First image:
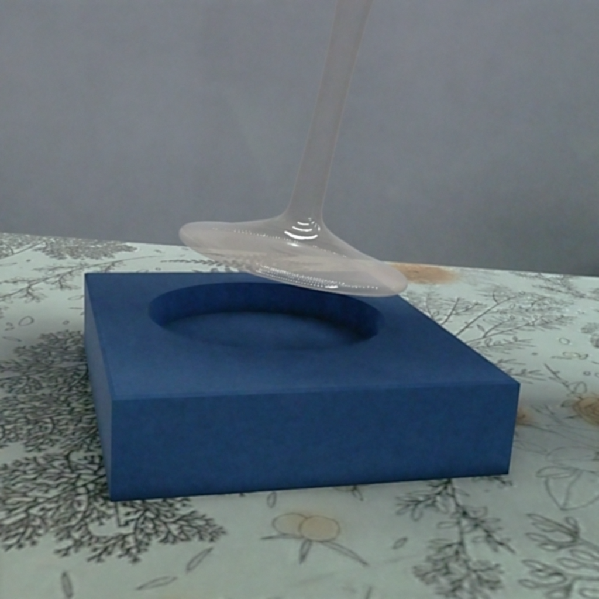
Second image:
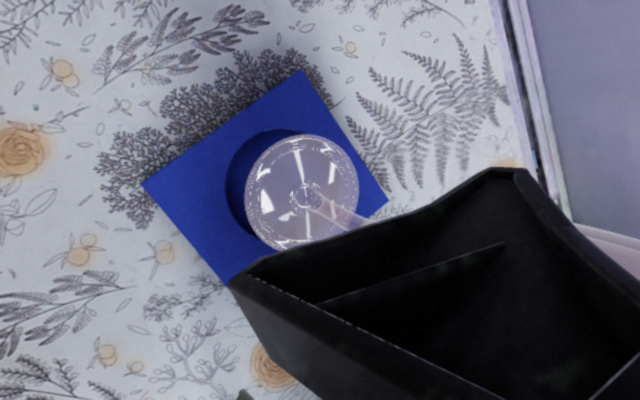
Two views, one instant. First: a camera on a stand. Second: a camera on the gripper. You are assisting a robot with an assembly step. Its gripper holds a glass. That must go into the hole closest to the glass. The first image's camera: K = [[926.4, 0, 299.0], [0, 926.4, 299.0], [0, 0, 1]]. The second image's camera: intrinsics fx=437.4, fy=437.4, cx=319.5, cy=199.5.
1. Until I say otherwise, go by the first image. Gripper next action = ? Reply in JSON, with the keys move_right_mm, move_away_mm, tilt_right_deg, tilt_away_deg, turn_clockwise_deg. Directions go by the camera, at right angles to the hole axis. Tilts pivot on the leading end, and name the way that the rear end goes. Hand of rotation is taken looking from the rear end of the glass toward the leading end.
{"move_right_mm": -6.8, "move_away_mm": -5.6, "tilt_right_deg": -10, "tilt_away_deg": -2, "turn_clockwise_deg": 0}
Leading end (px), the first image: (292, 261)
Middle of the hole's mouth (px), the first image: (267, 312)
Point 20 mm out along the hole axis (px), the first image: (270, 246)
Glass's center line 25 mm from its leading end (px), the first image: (312, 179)
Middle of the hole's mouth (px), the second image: (284, 186)
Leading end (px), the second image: (303, 195)
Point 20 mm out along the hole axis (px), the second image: (292, 188)
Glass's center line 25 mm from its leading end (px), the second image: (320, 204)
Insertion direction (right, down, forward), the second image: [-0.30, -0.08, 0.95]
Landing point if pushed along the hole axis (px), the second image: (297, 193)
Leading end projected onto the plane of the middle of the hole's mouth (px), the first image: (289, 308)
